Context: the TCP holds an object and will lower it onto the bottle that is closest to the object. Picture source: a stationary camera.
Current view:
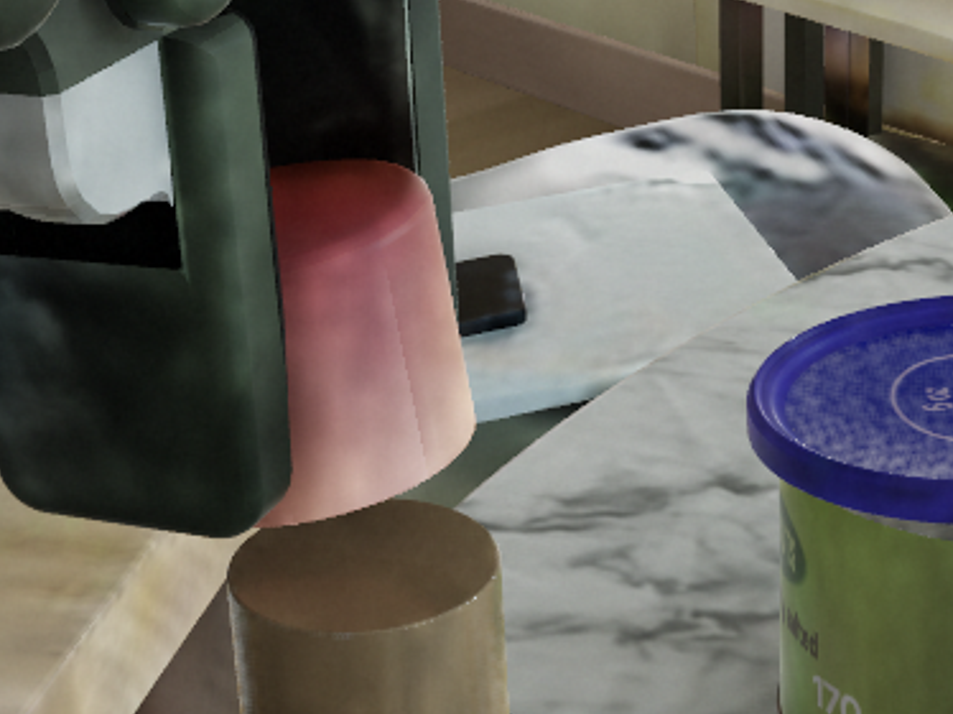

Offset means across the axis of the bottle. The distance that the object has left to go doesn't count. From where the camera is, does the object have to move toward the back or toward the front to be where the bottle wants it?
front

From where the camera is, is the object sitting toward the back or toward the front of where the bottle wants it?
back

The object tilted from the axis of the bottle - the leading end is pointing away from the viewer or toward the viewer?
Toward

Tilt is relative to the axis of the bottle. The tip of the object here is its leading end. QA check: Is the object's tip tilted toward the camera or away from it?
The tip is tilted 4.0° toward the camera.

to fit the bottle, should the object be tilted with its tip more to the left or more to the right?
left

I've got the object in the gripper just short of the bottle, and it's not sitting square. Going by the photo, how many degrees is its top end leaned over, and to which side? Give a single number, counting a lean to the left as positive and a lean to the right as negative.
8.2°

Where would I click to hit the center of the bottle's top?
(363, 561)

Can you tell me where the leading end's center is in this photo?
(316, 453)

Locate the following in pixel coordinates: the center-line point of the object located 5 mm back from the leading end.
(301, 393)

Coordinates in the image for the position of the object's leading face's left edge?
(154, 489)

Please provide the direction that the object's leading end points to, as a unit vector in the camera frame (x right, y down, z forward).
[0.20, 0.92, 0.35]

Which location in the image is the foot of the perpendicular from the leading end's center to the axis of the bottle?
(354, 456)

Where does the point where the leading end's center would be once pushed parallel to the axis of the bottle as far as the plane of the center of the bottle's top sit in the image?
(325, 557)

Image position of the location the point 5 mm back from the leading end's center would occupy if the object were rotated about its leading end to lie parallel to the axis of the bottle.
(310, 394)
